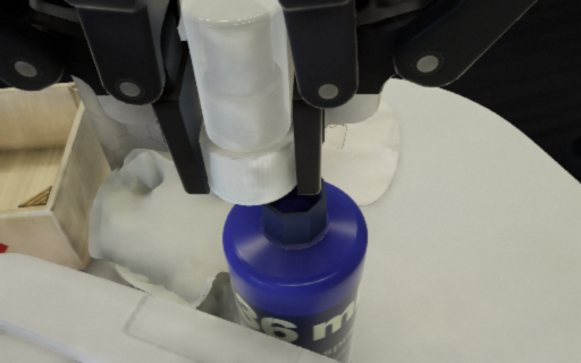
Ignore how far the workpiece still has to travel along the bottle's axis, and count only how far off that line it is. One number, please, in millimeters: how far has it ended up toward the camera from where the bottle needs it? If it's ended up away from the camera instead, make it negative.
+4 mm
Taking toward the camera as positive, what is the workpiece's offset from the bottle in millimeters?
4 mm
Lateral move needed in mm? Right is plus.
11 mm
